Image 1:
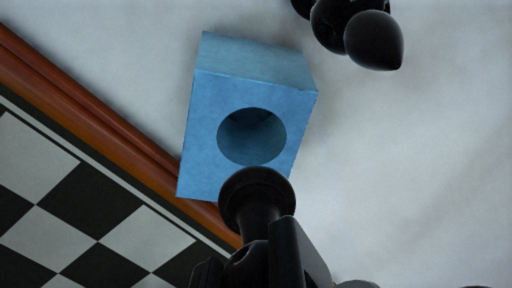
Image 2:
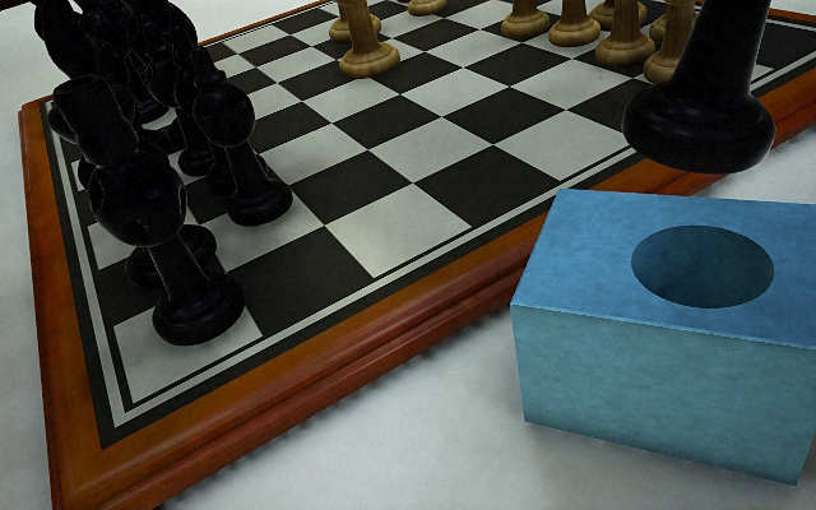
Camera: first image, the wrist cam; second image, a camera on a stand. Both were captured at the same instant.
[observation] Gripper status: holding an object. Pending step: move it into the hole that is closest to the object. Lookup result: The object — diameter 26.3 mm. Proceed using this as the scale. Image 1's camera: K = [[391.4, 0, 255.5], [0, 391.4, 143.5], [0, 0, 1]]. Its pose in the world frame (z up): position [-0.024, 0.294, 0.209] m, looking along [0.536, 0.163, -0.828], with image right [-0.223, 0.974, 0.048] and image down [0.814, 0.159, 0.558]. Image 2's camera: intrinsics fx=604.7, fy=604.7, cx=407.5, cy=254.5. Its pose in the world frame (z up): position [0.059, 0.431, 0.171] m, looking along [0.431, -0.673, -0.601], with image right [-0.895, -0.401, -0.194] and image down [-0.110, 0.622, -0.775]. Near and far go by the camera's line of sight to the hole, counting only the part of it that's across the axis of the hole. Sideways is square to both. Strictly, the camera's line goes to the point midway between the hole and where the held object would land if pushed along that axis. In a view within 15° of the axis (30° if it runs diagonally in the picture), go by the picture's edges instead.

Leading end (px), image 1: (256, 198)
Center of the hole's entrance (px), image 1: (251, 138)
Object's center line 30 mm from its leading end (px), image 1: (261, 255)
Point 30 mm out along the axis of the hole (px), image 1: (255, 186)
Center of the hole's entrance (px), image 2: (699, 263)
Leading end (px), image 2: (690, 140)
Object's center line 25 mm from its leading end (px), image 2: (736, 3)
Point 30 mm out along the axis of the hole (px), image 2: (715, 142)
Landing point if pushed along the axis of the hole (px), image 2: (678, 265)
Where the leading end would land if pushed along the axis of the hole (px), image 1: (252, 147)

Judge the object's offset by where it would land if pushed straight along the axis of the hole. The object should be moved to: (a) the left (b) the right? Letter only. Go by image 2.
b

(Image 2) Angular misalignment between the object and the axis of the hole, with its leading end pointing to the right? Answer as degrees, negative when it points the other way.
-11

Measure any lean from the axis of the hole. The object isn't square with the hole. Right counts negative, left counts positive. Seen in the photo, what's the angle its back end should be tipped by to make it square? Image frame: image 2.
11°
